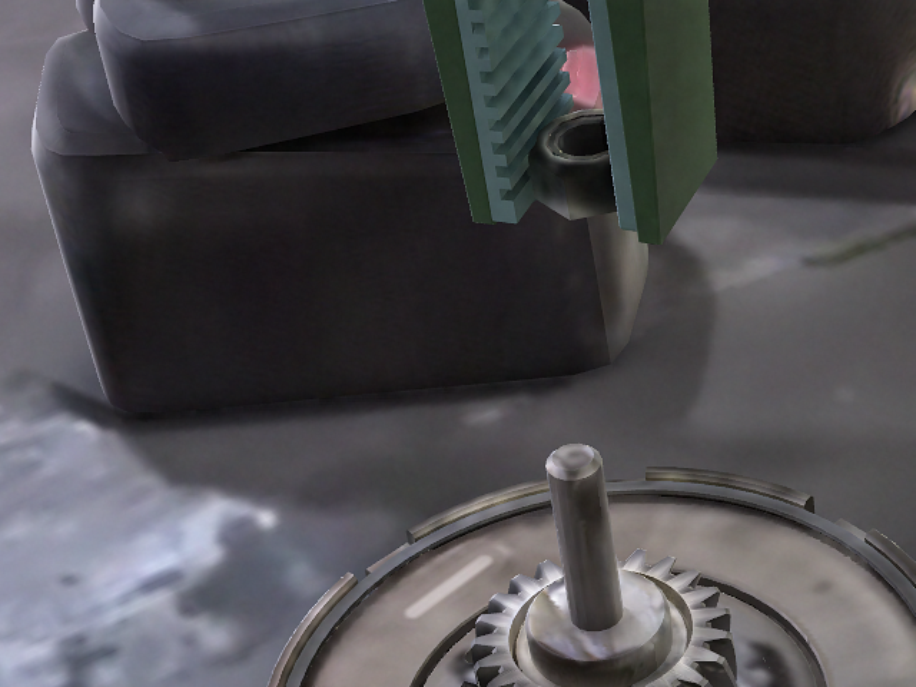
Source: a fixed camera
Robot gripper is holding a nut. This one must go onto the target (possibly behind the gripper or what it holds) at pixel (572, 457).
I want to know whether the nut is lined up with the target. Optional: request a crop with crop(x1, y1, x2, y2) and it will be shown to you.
crop(416, 0, 916, 500)
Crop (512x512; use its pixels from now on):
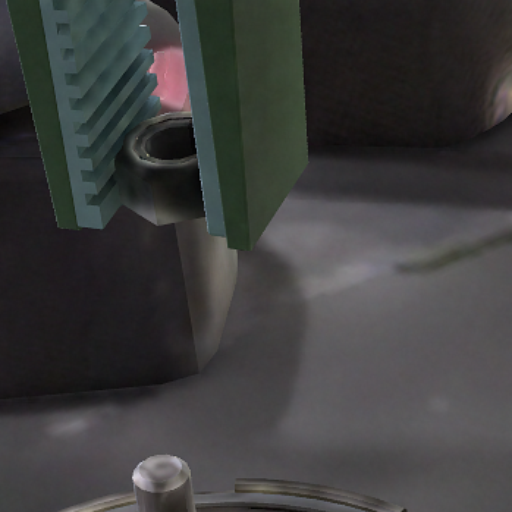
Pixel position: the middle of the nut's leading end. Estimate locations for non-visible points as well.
[182, 189]
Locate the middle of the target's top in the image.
[160, 468]
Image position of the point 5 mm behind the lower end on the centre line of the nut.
[178, 160]
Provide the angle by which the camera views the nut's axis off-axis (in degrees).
57
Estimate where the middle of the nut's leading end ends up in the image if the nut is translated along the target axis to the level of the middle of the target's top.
[220, 469]
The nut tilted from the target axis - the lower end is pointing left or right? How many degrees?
1° right
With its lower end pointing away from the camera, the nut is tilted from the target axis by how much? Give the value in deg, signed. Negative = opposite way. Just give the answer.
-1
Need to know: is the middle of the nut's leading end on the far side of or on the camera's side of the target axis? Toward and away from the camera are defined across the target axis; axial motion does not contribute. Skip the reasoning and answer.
Camera's side
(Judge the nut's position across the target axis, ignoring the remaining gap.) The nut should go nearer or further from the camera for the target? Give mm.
Further, 2 mm.
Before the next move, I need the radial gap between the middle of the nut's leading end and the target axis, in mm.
10
